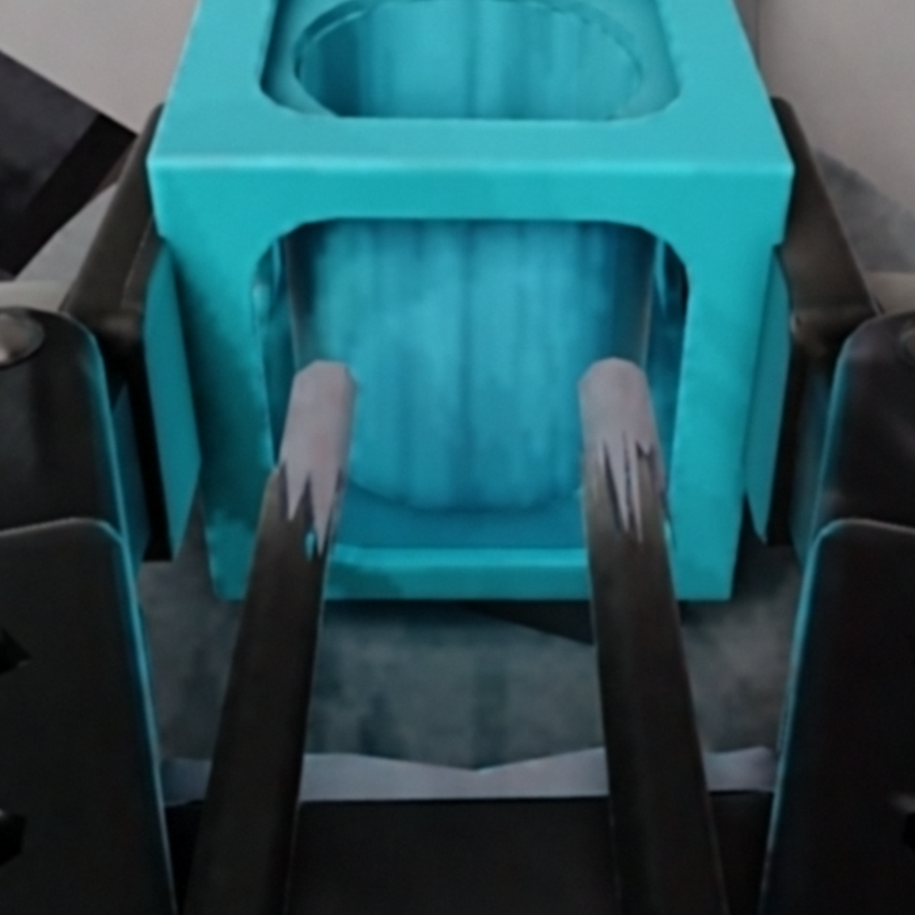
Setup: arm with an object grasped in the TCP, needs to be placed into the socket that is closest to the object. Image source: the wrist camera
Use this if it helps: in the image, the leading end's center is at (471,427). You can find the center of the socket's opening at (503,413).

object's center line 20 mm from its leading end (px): (470,264)
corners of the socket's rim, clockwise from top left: (371,216), (754,297), (673,668), (208,550)
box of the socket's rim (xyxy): [208, 216, 754, 668]
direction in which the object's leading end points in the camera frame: [-0.03, 0.82, 0.58]
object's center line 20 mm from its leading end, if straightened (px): (469,294)
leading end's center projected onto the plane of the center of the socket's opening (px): (471,472)
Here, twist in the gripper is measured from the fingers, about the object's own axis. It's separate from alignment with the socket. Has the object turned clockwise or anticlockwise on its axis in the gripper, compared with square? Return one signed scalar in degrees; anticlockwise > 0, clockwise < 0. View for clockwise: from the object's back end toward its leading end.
1
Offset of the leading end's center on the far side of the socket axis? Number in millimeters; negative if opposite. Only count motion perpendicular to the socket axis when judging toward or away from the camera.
-7.5
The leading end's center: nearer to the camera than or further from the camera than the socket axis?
nearer
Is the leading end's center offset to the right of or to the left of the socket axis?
left
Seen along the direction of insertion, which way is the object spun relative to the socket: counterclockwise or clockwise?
It's spun counterclockwise.
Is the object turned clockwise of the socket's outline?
No.
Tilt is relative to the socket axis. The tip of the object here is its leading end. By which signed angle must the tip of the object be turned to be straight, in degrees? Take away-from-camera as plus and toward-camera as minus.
+12°
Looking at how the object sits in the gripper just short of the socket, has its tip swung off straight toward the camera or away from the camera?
Its tip has swung 12° toward the camera.
